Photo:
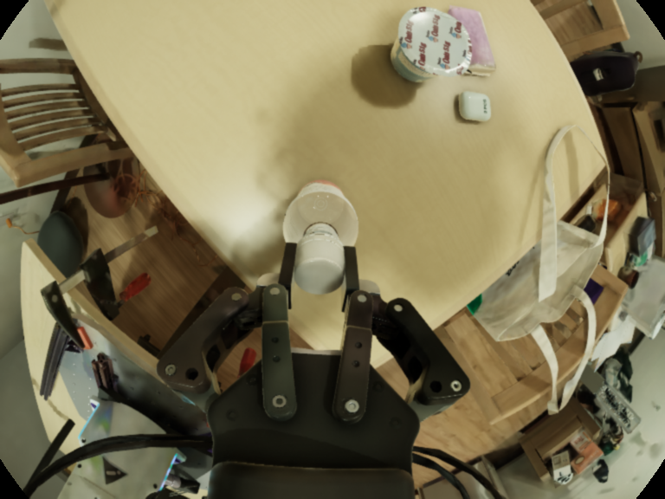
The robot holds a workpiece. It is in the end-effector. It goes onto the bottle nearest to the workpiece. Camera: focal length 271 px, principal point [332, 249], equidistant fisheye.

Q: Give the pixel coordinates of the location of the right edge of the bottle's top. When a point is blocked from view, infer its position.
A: [339, 248]
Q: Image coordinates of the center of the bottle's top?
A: [320, 248]
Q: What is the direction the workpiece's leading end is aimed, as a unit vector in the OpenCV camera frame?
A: [0.00, -0.62, 0.78]
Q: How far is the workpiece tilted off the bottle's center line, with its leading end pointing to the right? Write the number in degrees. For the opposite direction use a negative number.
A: +2
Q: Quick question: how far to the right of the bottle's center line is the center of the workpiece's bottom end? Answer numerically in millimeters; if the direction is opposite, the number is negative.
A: 0
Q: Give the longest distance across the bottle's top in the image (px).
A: 37
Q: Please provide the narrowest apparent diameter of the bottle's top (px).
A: 35
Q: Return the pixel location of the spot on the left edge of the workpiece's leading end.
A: [295, 252]
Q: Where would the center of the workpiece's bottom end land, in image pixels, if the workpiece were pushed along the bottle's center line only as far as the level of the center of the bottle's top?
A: [320, 249]
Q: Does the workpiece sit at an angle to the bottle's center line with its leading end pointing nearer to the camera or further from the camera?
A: nearer
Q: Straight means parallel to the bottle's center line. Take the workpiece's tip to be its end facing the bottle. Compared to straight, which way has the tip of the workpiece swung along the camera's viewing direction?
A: Toward the camera
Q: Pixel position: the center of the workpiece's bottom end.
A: [320, 252]
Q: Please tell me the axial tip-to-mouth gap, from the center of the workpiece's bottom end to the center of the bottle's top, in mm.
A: 7
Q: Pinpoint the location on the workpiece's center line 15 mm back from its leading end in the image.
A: [319, 268]
